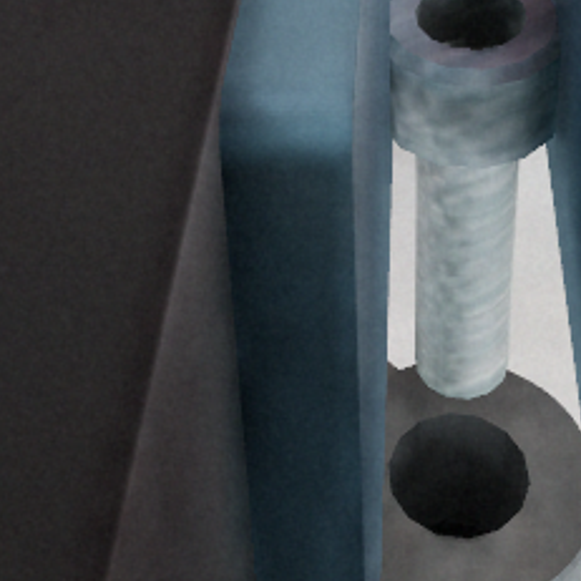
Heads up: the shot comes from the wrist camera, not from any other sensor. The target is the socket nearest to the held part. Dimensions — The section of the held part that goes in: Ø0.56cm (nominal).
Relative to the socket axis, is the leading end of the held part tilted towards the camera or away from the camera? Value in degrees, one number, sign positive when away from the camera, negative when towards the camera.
0

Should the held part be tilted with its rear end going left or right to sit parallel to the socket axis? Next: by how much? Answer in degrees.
Right, 1 degree

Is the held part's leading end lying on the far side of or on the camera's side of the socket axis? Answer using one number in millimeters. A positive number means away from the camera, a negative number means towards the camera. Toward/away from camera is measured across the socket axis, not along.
+5

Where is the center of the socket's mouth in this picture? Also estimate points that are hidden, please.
(458, 473)

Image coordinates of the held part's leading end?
(461, 365)

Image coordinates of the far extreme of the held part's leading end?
(463, 328)

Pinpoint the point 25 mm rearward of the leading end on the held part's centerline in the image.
(470, 31)

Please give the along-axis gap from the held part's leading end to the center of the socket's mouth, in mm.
3 mm

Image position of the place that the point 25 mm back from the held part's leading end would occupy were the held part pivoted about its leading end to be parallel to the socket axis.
(480, 31)

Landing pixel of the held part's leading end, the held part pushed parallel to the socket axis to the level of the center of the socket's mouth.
(459, 401)
